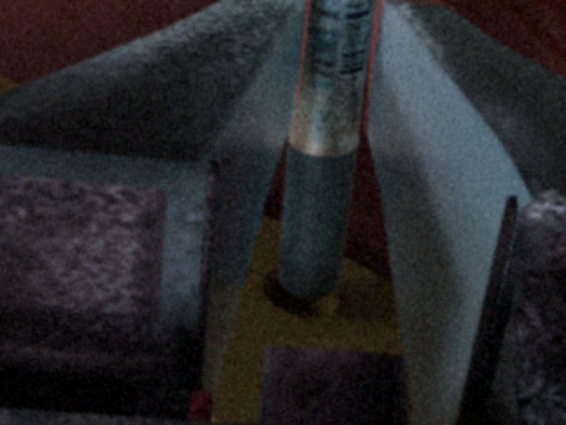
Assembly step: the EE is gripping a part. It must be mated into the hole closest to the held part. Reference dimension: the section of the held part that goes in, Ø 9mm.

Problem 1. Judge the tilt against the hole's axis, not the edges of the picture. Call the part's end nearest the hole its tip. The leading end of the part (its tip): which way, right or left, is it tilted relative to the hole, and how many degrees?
Right, 11°
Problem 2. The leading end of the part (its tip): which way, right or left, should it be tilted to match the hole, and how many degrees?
Left, 11°
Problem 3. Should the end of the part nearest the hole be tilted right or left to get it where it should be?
left
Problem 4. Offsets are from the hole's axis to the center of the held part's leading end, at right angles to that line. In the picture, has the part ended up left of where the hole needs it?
No
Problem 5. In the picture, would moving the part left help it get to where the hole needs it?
Yes
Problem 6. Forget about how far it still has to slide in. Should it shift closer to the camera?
No
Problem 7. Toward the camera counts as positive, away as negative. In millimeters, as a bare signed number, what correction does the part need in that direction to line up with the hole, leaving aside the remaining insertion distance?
-3.9
